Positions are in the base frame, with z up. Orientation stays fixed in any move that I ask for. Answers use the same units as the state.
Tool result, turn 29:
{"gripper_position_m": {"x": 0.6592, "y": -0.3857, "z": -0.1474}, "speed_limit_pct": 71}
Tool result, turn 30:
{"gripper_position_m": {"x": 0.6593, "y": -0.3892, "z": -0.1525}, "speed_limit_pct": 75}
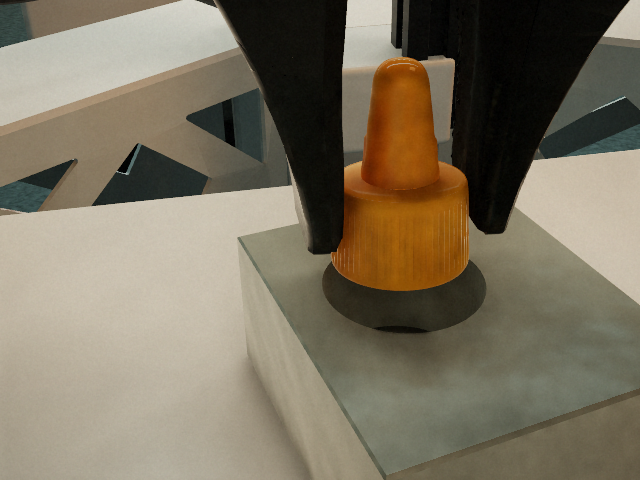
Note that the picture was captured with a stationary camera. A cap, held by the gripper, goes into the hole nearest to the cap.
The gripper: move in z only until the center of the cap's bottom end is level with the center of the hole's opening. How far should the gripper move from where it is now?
{"x": 0.0000, "y": 0.0000, "z": -0.0042}
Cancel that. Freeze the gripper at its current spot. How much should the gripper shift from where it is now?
{"x": 0.0000, "y": 0.0000, "z": 0.0000}
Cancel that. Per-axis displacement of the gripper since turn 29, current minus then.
{"x": 0.0001, "y": -0.0035, "z": -0.0051}
